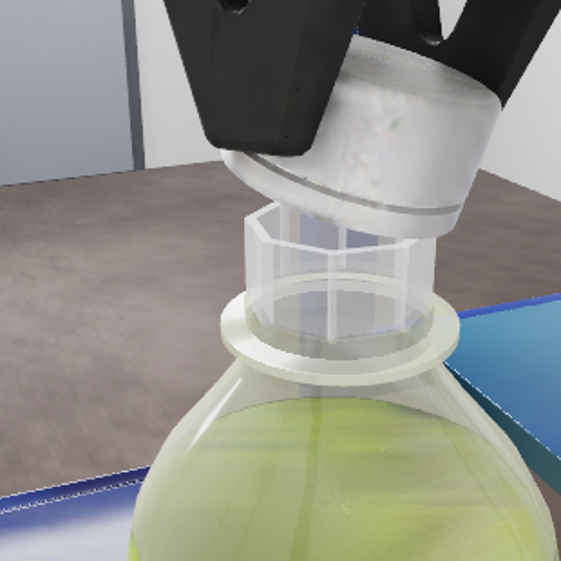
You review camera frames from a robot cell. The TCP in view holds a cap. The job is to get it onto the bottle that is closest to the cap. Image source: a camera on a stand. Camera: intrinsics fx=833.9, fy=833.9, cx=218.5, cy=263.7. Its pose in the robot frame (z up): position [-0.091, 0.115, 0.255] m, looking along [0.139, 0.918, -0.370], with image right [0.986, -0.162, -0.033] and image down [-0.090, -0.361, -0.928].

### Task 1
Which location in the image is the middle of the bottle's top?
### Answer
[339, 220]

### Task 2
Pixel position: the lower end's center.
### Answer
[337, 181]

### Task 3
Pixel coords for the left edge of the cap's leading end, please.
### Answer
[221, 146]

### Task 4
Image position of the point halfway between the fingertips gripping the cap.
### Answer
[349, 155]

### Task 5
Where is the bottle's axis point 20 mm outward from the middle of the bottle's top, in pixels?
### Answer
[343, 63]

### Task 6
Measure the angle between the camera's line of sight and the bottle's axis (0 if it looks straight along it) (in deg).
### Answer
71 degrees

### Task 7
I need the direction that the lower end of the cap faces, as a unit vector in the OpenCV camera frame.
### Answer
[-0.25, 0.87, 0.43]

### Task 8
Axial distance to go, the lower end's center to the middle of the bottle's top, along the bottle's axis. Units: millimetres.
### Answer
5 mm

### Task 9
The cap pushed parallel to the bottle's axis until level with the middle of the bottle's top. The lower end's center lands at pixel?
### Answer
[337, 221]

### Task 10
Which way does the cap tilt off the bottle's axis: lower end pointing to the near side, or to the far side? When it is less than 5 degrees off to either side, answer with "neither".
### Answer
neither

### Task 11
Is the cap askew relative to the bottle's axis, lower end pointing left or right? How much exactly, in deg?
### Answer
left, 17 degrees

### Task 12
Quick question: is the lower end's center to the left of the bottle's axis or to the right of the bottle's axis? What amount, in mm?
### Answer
0 mm

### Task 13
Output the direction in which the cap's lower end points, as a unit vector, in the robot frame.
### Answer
[-0.27, 0.12, -0.96]

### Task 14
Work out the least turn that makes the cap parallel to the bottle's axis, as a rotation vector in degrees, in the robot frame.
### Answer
[-7, -16, 0]

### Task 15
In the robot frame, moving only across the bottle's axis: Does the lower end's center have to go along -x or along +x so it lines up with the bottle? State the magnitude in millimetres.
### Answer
0 mm

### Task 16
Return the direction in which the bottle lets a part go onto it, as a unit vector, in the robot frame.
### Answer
[0.00, 0.00, -1.00]
